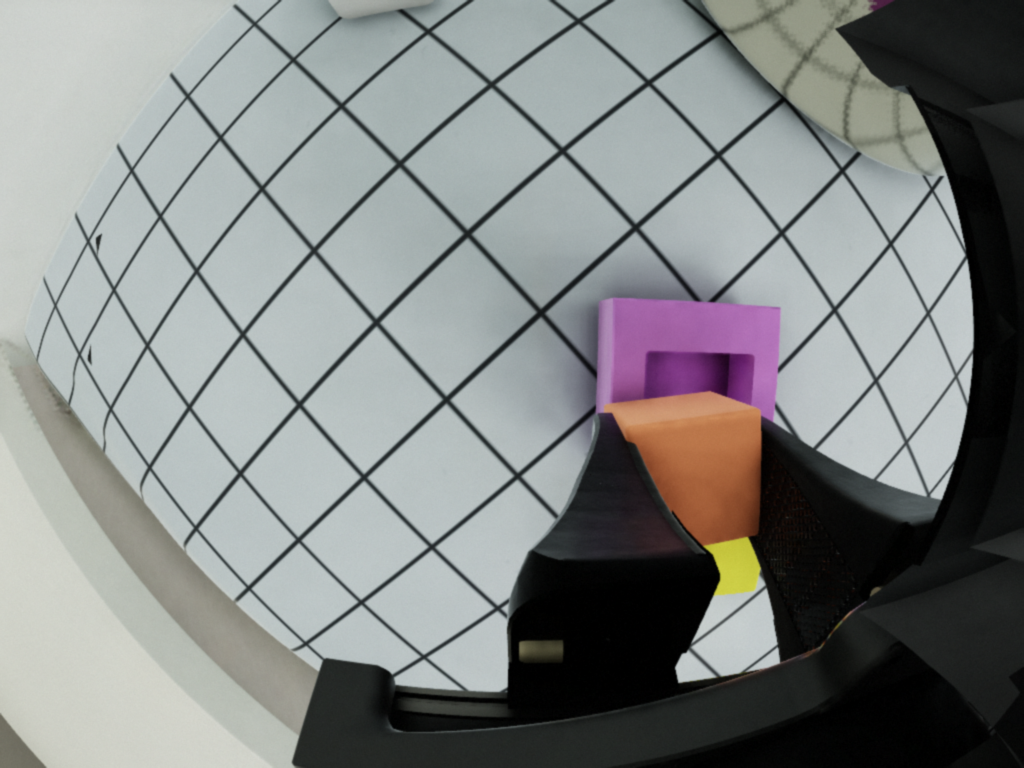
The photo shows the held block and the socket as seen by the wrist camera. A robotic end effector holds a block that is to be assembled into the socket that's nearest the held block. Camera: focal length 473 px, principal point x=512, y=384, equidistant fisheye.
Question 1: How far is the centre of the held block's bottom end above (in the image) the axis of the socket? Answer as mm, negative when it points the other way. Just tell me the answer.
-13
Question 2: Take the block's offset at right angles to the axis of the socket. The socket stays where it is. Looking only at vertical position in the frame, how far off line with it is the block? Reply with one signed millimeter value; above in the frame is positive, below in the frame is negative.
-13 mm
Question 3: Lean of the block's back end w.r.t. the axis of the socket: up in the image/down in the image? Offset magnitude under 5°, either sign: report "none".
none
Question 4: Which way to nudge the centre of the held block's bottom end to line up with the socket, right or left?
Right
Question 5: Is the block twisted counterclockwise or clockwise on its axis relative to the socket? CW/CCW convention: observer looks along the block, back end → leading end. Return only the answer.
Counterclockwise
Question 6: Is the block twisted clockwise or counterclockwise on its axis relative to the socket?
Counterclockwise
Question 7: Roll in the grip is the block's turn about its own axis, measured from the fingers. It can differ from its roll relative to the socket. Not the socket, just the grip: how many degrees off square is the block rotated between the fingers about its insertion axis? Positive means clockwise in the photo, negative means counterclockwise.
-6.3°
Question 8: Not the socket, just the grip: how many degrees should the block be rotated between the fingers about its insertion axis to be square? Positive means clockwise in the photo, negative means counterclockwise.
6.3°
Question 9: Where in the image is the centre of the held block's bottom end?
x=662, y=451
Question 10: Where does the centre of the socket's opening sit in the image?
x=699, y=409
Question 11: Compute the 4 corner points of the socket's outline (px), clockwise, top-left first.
x=645, y=350, x=754, y=354, x=744, y=463, x=639, y=465
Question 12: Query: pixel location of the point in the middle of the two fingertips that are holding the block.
x=674, y=440
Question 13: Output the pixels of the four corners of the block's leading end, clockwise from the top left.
x=602, y=403, x=711, y=390, x=714, y=494, x=610, y=510
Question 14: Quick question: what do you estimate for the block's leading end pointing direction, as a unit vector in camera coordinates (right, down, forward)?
[0.03, -0.11, 0.99]
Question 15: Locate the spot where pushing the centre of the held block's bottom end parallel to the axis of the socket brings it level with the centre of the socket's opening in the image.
x=661, y=450
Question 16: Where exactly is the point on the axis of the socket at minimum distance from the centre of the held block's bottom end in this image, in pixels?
x=700, y=410
